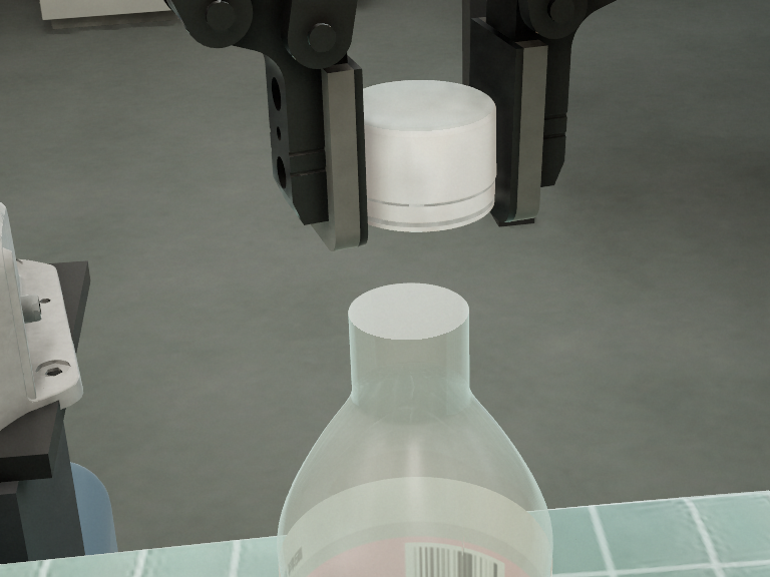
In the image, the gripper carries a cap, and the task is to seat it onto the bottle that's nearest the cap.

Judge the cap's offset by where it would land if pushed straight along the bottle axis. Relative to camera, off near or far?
Near
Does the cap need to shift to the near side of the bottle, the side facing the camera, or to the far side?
far
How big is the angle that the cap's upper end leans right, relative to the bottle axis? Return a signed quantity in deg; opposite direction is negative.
1
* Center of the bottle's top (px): (408, 310)
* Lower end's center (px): (418, 201)
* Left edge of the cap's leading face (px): (343, 202)
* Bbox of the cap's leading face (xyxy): [343, 173, 494, 232]
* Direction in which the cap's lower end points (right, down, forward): [0.02, 0.89, 0.45]
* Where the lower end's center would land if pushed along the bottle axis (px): (421, 319)
